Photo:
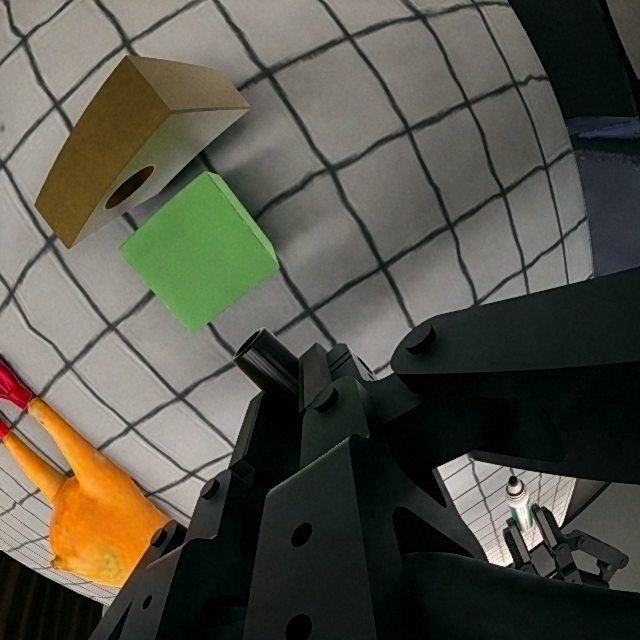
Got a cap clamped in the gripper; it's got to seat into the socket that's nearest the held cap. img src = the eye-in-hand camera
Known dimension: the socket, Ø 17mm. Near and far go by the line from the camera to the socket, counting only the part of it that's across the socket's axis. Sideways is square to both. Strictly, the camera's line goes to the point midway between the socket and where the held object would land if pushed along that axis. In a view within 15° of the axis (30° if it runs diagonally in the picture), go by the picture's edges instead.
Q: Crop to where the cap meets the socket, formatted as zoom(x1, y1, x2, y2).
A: zoom(40, 130, 340, 430)
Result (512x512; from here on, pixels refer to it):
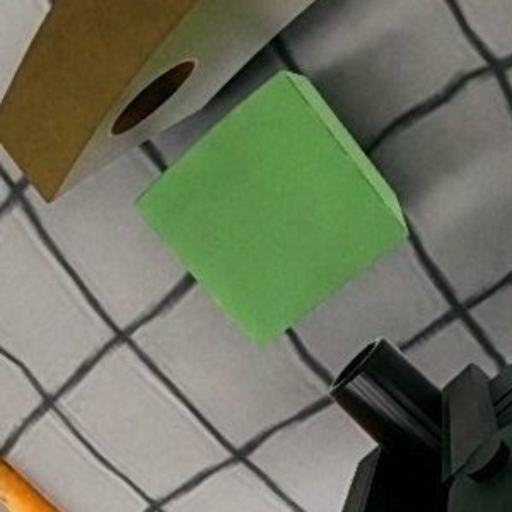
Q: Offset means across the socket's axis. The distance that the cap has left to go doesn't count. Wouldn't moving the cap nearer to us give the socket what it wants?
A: No
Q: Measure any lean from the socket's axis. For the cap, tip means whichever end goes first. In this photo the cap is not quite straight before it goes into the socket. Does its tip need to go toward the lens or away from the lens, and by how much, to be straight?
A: Toward the lens, 14°
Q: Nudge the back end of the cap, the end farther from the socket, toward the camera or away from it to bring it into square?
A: Away from it
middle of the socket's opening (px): (152, 98)
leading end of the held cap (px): (354, 363)
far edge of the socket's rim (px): (158, 107)
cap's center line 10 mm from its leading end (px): (396, 404)
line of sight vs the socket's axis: 77 degrees
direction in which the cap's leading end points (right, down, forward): [-0.67, -0.70, -0.23]
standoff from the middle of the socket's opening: 54.4 mm
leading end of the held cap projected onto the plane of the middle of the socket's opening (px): (129, 109)
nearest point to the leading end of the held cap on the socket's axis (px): (363, 341)
